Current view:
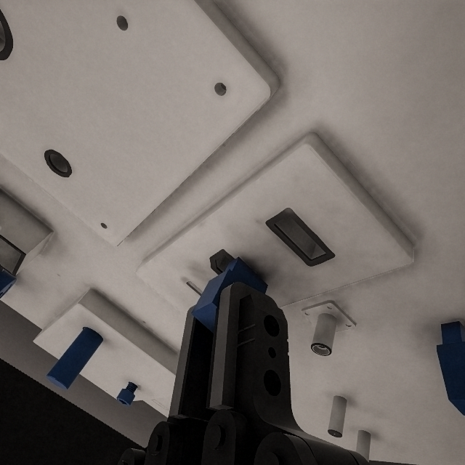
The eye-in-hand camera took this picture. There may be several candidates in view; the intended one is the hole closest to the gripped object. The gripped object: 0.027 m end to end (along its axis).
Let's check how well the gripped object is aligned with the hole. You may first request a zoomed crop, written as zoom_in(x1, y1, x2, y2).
zoom_in(190, 220, 320, 350)
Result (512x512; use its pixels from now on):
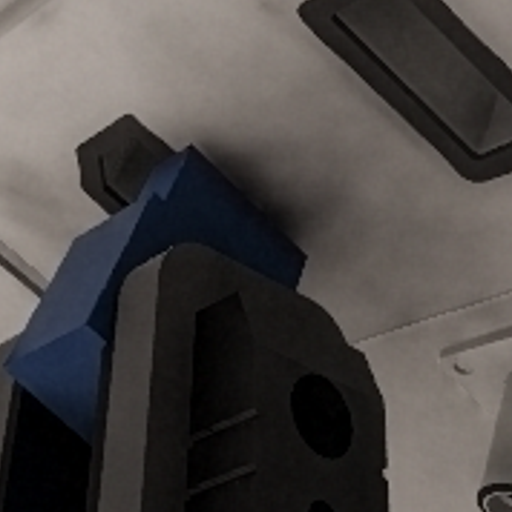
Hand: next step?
Tilt the gripped object's rear end 7 degrees to the far side, pivoting on its leading end. Shift the gripped object 5.6 mm left and 6.7 mm to the far side. Then slide it straight in.
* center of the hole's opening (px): [167, 207]
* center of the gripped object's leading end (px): [224, 215]
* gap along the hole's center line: 2.7 mm
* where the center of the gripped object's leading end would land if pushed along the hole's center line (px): [233, 196]
